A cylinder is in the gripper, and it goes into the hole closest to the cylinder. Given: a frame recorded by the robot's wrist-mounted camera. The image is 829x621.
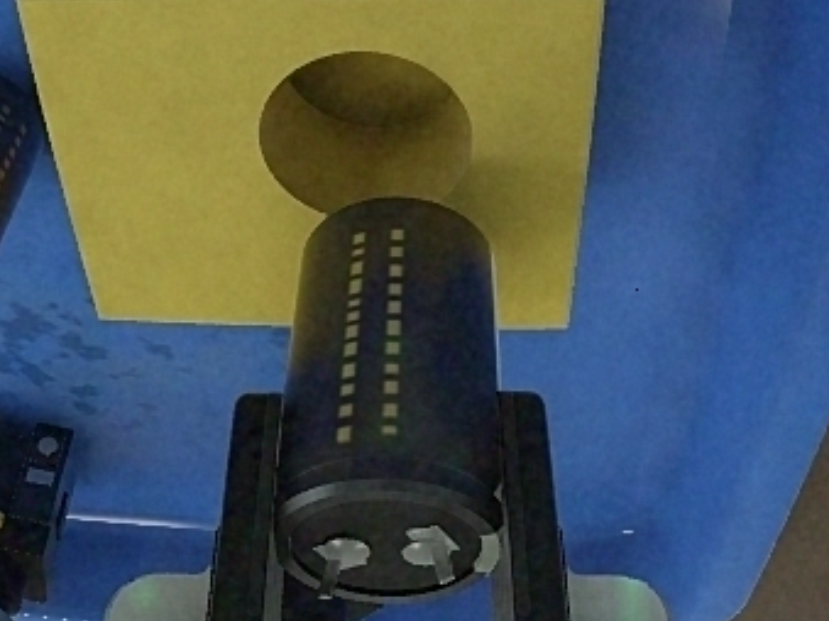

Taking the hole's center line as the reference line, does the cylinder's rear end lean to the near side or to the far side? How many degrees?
0 deg
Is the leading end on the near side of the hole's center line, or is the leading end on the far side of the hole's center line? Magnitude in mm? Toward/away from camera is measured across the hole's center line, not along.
Far side, 15 mm
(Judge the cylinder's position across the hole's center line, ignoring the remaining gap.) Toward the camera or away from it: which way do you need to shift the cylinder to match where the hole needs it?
Toward
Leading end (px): [397, 265]
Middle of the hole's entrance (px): [365, 141]
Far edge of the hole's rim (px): [361, 221]
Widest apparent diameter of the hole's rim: 214 px
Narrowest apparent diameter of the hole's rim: 169 px
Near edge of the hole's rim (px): [370, 51]
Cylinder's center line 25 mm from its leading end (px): [393, 388]
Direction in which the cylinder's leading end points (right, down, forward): [0.05, -0.59, 0.81]
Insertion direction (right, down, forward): [0.06, -0.58, 0.81]
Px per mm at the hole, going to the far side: 5.0
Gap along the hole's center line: 12 mm
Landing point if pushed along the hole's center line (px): [400, 214]
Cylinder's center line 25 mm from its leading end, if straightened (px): [391, 387]
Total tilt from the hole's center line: 0 deg
